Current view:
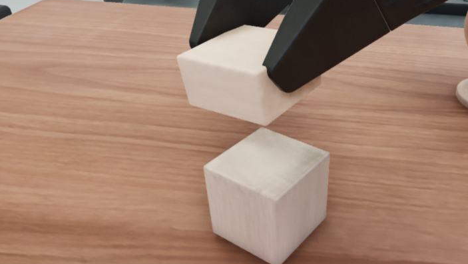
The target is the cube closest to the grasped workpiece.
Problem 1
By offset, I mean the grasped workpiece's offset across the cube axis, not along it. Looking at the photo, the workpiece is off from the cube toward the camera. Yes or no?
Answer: No

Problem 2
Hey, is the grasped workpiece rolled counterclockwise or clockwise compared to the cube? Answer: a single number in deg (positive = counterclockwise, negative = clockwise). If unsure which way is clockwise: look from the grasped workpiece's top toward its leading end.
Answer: 1

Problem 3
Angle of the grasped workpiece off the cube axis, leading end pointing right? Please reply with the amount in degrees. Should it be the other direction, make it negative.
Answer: 6

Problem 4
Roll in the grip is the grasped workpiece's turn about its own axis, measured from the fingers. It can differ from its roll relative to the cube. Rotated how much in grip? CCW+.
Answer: +10°

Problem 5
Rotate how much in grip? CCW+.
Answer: -10°
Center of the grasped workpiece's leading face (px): (257, 94)
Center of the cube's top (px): (268, 158)
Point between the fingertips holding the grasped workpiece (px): (241, 72)
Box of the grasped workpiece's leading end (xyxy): [188, 68, 322, 127]
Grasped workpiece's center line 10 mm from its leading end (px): (251, 63)
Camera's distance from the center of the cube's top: 14.3 cm
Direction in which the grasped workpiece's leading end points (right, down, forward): [0.06, 0.81, 0.58]
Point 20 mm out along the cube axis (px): (265, 102)
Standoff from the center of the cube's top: 19 mm
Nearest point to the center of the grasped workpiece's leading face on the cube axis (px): (265, 104)
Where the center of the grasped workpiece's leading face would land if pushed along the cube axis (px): (260, 147)
